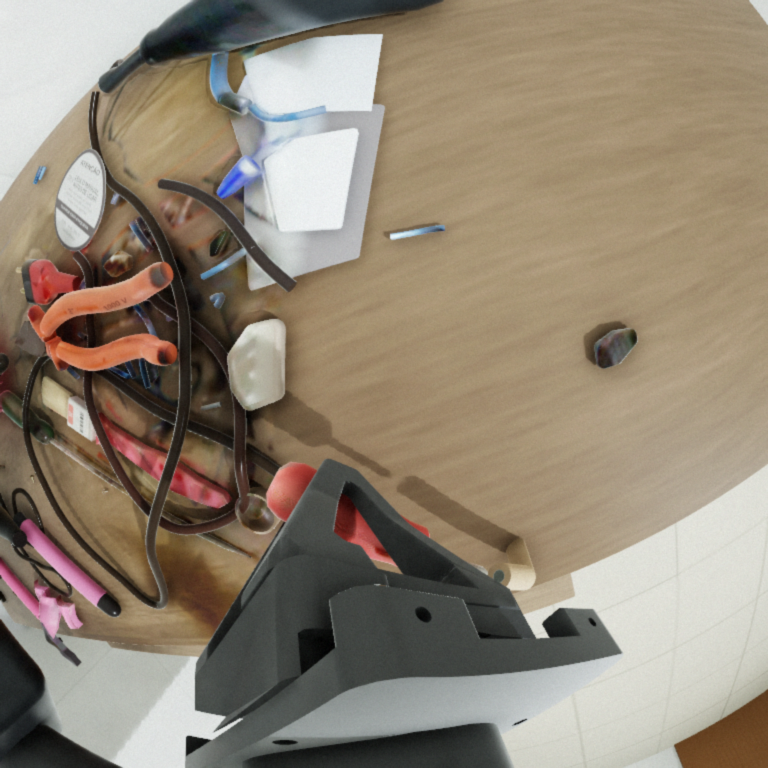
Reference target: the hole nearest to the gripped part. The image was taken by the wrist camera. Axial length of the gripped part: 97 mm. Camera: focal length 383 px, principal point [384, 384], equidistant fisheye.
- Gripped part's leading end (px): [486, 573]
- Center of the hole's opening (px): [498, 576]
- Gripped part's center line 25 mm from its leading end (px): [439, 556]
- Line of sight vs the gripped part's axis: 54°
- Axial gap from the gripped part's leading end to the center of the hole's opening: 6 mm
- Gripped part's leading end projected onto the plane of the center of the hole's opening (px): [493, 574]
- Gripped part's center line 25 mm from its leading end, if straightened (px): [451, 570]
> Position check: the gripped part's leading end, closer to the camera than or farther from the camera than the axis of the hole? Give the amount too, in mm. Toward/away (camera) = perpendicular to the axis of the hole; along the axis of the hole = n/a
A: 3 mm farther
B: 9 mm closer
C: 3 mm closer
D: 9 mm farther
A
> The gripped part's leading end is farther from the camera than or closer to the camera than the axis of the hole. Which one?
Farther
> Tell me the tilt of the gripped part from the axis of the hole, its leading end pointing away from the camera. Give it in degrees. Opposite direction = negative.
-20
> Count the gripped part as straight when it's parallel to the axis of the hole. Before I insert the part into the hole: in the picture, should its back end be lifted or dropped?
Dropped
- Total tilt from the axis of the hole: 24°
